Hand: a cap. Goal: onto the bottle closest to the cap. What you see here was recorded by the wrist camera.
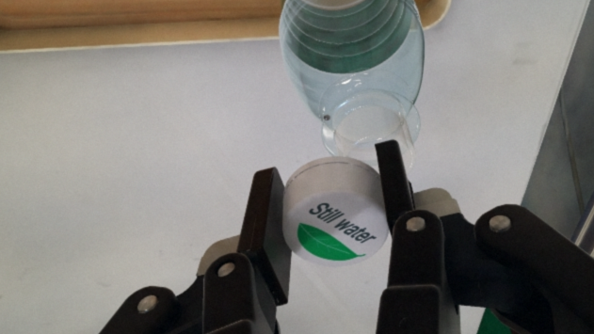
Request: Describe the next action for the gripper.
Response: Tilt the cap's rear end 3 degrees right and 7 degrees away from the camera, pivoting on its leading end. Move the cap 15.4 mm right and 4.6 mm towards the camera. Then push it straight on.
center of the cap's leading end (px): (335, 196)
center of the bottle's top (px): (378, 163)
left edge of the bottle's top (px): (339, 169)
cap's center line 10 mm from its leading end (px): (336, 218)
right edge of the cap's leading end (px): (386, 189)
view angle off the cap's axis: 43 degrees
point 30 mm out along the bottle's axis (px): (395, 241)
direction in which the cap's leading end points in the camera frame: [-0.04, -0.51, 0.86]
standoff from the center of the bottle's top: 6.5 mm
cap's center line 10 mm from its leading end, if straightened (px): (338, 221)
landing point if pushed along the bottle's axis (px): (333, 180)
